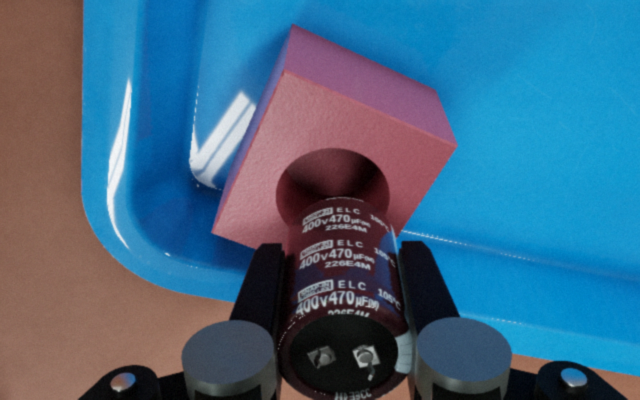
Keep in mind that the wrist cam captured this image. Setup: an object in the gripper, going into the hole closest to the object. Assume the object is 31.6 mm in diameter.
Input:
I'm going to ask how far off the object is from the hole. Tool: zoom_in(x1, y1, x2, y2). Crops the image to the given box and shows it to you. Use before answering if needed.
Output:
zoom_in(100, 10, 490, 400)
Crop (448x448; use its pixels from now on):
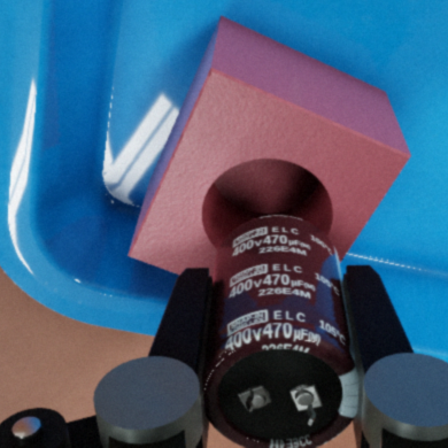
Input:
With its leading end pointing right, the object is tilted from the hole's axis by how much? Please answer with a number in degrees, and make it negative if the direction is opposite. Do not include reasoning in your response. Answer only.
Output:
0
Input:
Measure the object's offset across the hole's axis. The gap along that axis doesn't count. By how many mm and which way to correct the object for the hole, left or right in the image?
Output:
2.2 mm left
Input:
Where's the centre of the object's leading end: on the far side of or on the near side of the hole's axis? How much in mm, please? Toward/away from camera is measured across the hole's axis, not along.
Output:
far side, 13.1 mm
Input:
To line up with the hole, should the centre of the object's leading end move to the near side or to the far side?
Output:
near side
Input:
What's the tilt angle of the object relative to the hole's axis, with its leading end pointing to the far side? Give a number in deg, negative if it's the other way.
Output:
4
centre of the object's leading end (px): (276, 267)
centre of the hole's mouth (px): (267, 216)
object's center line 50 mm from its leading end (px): (280, 412)
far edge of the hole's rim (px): (268, 269)
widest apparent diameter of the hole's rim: 131 px
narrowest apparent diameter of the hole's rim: 110 px
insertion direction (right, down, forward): [0.01, -0.54, 0.84]
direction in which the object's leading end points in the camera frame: [0.02, -0.48, 0.88]
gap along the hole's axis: 3.6 mm
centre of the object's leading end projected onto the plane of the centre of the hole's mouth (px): (276, 259)
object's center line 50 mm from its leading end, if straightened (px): (280, 425)
